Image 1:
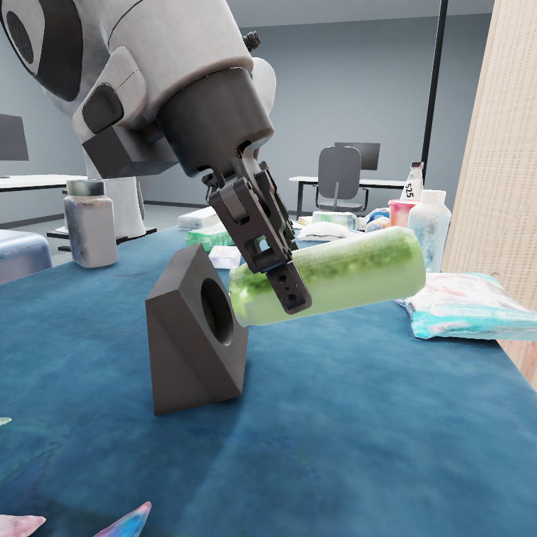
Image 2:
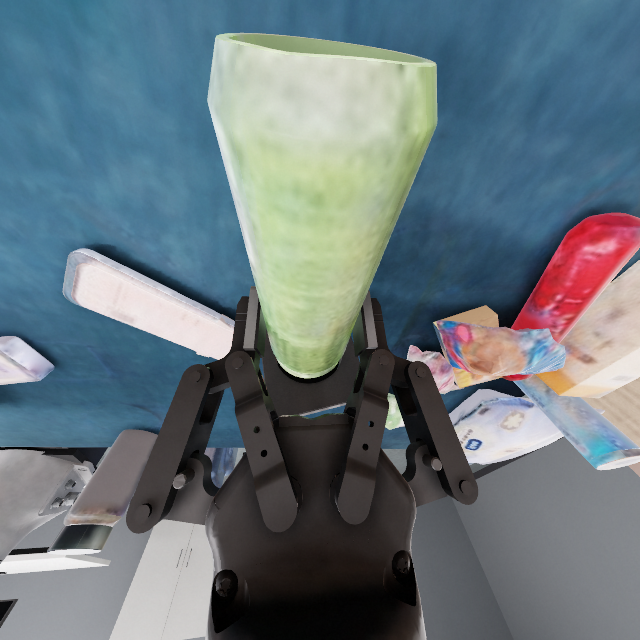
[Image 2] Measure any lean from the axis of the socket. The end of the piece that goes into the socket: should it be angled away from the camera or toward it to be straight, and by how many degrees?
Away from the camera, 7°
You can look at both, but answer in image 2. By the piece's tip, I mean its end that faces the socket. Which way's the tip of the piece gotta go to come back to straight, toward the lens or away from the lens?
Away
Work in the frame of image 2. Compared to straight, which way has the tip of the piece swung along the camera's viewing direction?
Toward the camera
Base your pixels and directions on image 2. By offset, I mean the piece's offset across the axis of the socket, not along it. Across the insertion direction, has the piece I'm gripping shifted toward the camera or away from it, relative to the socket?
It has shifted toward the camera.
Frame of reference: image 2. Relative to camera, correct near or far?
Far
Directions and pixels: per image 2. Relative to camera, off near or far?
Near
